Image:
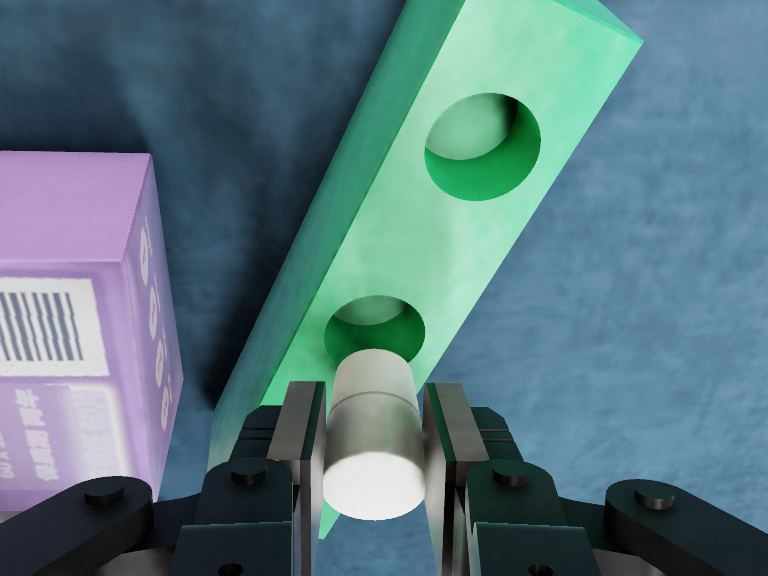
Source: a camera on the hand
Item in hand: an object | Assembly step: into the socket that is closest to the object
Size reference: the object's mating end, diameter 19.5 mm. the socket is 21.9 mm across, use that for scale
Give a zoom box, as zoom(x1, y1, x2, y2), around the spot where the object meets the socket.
zoom(210, 260, 510, 560)
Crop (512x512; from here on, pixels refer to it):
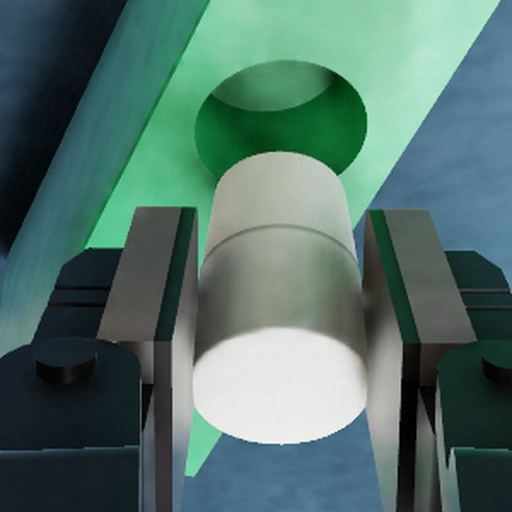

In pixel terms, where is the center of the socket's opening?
(281, 130)

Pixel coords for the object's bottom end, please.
(279, 197)

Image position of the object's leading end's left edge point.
(214, 202)

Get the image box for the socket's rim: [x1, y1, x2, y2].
[194, 60, 367, 196]

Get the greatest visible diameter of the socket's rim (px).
174 px

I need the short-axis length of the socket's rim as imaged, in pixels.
135 px

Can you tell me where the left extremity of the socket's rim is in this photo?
(195, 142)

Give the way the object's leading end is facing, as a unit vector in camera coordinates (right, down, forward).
[-0.01, -0.62, 0.79]

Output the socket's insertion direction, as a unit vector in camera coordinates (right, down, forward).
[-0.10, -0.58, 0.81]

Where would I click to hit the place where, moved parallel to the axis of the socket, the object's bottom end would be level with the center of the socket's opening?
(277, 179)

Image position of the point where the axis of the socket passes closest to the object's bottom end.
(284, 148)

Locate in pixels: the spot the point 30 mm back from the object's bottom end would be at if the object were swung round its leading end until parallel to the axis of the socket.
(304, 380)

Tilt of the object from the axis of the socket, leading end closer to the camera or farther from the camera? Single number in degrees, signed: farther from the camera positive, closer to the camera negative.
-2

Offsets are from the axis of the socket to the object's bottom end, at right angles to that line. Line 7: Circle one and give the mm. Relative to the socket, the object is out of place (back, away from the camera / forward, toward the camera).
Back, away from the camera, 8.0 mm

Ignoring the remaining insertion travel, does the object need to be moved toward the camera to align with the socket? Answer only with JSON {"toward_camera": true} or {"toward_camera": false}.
{"toward_camera": true}

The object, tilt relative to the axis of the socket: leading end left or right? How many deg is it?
Right, 5°

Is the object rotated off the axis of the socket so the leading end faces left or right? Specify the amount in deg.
Right, 5°
